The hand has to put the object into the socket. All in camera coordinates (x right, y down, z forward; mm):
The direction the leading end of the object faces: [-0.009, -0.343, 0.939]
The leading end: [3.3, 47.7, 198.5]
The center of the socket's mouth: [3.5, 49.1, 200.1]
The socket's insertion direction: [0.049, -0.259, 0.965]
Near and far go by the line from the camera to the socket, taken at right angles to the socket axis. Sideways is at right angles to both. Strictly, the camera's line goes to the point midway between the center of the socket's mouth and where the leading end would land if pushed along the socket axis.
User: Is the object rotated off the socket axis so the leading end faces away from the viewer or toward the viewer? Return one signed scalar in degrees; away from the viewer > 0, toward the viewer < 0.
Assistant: -5

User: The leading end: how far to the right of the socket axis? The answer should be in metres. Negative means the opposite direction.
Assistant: -0.0002

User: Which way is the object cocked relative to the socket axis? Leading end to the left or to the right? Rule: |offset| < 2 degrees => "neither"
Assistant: left

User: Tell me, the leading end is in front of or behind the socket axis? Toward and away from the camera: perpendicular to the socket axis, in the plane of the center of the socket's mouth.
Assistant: in front
